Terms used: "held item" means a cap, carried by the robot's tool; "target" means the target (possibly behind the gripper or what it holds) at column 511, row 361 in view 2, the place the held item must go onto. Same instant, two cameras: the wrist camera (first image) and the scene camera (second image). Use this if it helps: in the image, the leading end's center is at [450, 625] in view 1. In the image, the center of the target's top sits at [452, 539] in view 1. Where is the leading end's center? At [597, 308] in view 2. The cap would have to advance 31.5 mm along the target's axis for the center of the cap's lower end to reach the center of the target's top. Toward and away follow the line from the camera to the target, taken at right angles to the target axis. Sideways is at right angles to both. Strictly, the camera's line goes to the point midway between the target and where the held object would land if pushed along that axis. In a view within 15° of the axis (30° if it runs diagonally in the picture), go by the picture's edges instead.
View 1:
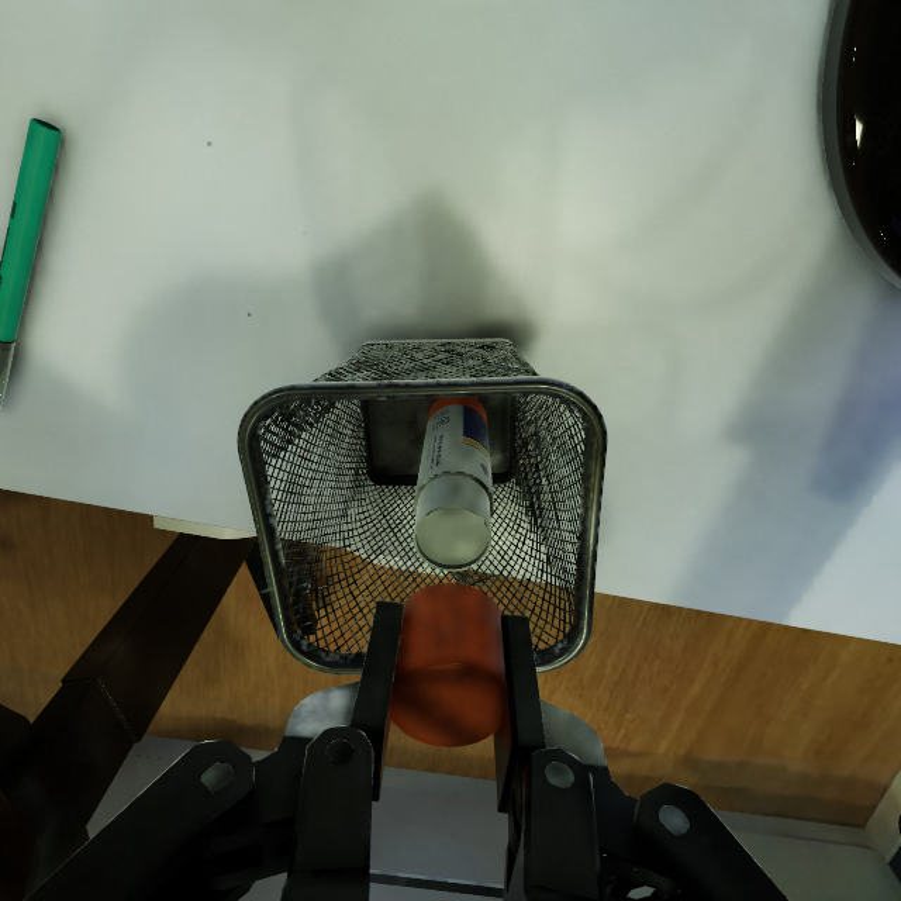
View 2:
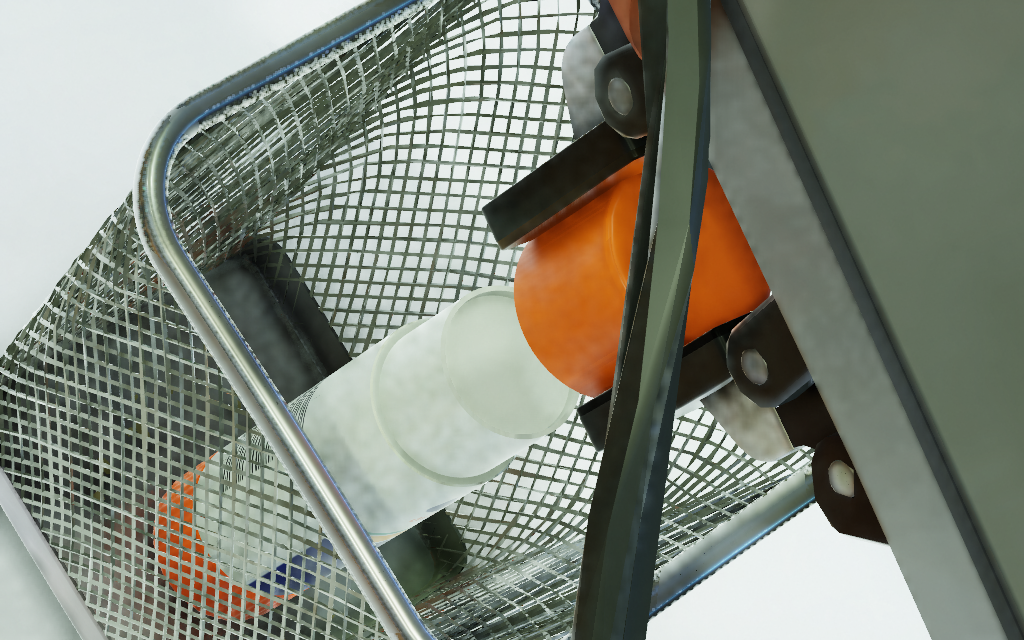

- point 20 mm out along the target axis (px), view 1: [450, 581]
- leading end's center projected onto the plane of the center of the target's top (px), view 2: [488, 377]
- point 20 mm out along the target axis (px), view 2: [580, 318]
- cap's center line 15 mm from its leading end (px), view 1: [448, 670]
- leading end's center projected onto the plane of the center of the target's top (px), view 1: [453, 553]
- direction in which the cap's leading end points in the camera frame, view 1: [0.02, -0.42, 0.91]
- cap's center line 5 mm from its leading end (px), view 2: [615, 297]

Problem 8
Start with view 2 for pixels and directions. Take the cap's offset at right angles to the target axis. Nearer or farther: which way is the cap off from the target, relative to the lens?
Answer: Nearer

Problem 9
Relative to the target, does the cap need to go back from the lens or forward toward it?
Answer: Back from the lens, 5 mm.

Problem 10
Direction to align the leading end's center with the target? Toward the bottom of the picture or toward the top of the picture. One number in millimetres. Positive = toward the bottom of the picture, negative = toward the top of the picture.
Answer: 0

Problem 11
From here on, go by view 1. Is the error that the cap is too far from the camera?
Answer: Yes
